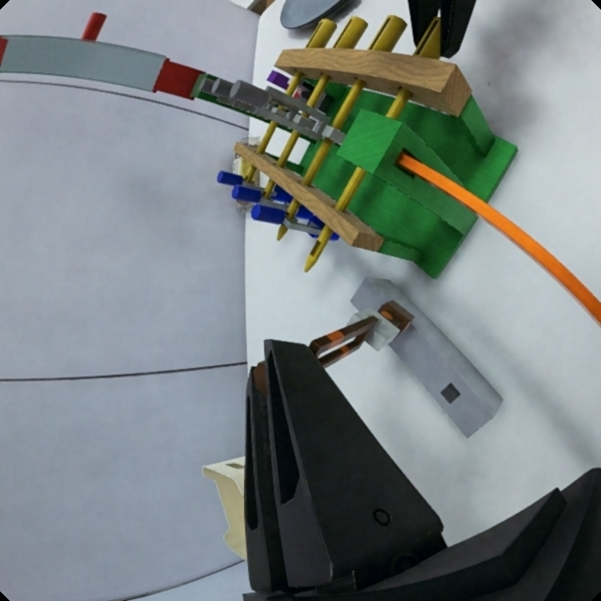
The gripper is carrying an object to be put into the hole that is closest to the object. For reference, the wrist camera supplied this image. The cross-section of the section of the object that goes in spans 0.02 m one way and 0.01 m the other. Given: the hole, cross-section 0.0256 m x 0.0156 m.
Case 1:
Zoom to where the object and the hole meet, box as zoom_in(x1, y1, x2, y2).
zoom_in(320, 260, 480, 420)
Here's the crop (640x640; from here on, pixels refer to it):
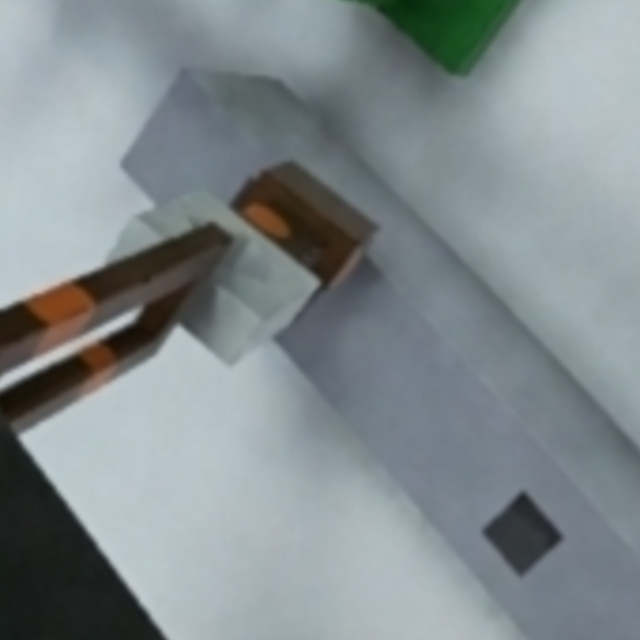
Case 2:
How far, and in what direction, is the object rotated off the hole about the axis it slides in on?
4 degrees counterclockwise
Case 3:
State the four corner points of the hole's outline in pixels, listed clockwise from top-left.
(250, 174), (339, 267), (289, 328), (206, 235)
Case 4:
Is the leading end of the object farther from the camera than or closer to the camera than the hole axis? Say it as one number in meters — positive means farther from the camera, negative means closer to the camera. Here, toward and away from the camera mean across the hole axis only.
-0.0168
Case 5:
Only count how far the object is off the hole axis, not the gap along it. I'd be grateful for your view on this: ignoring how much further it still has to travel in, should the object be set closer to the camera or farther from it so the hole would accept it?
farther
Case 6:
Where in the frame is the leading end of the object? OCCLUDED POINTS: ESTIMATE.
(321, 215)
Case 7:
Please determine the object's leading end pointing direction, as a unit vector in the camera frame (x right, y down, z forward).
[0.60, -0.12, 0.79]
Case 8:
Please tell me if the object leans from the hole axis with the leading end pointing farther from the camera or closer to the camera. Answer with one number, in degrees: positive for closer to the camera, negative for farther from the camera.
-10
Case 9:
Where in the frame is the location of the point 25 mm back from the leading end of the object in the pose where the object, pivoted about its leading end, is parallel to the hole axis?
(245, 220)
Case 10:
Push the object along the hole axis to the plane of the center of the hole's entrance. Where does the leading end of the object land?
(347, 214)
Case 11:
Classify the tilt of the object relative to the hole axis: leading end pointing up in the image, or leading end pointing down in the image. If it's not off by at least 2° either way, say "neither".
up
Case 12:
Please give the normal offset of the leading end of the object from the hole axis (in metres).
0.0177
